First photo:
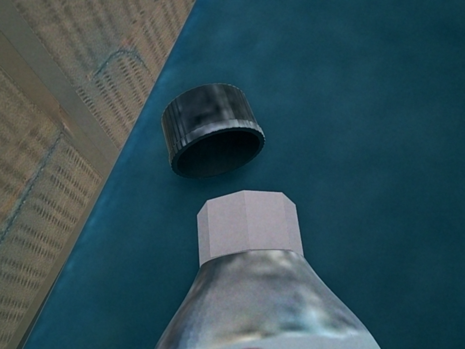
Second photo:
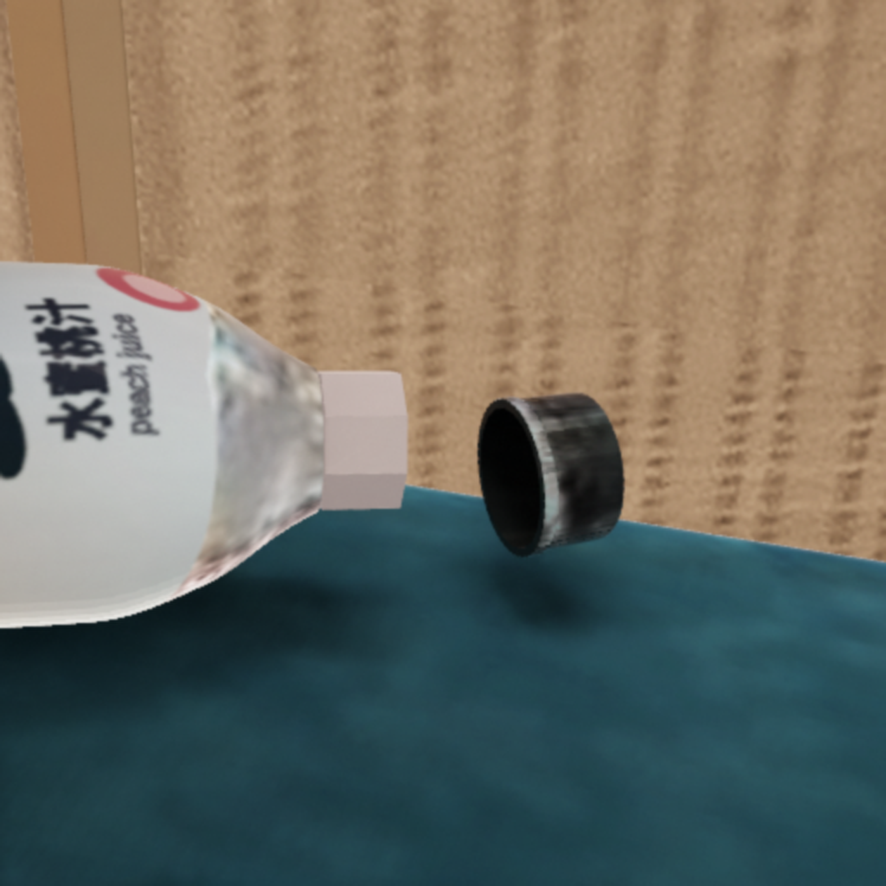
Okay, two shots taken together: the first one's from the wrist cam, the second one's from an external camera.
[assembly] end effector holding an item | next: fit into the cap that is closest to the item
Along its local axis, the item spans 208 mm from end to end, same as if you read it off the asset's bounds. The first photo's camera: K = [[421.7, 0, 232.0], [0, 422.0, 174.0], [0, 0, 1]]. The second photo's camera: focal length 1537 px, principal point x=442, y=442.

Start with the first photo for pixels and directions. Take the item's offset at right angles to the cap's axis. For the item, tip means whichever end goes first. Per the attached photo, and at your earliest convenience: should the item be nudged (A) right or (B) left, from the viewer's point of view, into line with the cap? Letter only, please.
B
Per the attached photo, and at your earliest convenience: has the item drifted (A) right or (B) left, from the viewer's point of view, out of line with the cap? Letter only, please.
A
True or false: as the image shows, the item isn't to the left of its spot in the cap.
True
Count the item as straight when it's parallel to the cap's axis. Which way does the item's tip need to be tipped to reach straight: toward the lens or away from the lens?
Toward the lens, by 2°.
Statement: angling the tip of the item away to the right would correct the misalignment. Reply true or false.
false
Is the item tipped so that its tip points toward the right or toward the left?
Its tip points toward the right.
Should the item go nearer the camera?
No
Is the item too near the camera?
Yes
